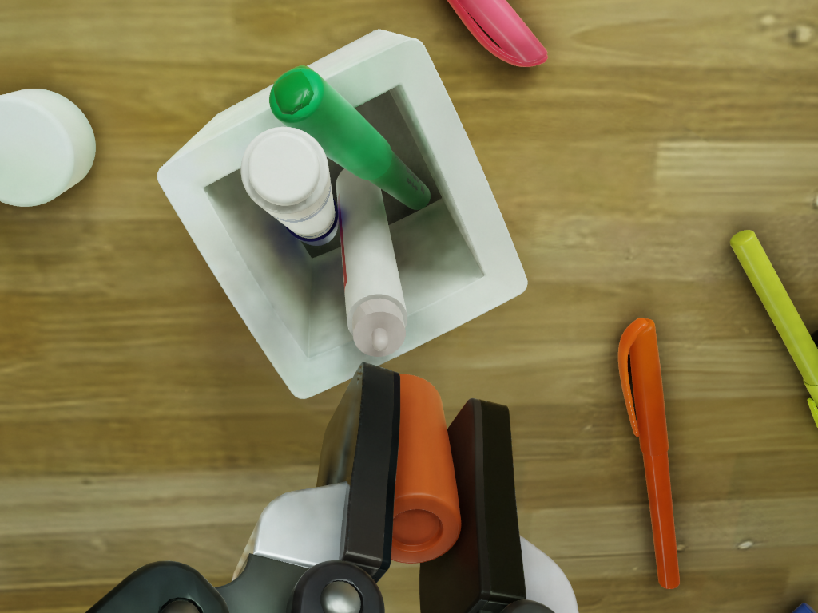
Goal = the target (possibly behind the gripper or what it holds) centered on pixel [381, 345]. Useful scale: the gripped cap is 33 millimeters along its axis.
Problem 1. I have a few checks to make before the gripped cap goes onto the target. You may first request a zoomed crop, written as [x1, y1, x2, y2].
[290, 290, 540, 540]
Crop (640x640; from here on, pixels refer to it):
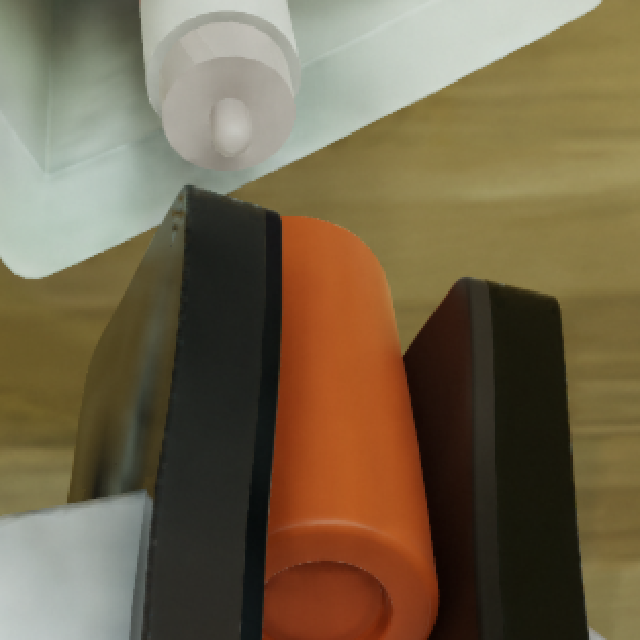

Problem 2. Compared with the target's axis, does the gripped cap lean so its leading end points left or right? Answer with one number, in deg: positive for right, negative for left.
+2

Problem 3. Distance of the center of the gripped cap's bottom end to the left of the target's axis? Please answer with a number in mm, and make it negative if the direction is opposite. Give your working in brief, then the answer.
Leading end at (285, 302), target at (233, 143)
Gap along the axis ≈ 23.6 mm
Pushed straight on, it lands at (260, 170)
Its miss has a component of 22.8 px right
Scale that way ≈ 11.52 px/mm
Offset = 22.8 / 11.52 = 2.0 mm
Final answer: -2.0

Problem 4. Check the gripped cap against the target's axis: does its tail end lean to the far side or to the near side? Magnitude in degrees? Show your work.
If it were straight, the gripped cap would be seen about 30° from end-on
It's seen about 35° from end-on
Its tail end leans 35 - 30 = 5° to the far side, so its leading end points to the near side
Final answer: 5° to the far side

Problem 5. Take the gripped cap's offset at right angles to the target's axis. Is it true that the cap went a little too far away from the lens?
Yes

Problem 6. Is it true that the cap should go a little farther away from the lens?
No

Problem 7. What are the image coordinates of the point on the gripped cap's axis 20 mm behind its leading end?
(304, 476)

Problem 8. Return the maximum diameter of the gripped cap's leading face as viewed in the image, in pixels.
209

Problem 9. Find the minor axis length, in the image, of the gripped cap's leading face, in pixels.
171

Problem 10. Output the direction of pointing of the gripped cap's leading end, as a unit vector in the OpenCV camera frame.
[-0.07, -0.46, 0.88]

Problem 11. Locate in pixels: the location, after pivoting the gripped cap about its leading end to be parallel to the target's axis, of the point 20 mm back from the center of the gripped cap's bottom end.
(312, 449)

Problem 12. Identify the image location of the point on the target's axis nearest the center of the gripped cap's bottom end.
(253, 272)

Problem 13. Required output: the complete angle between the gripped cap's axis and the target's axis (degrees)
6
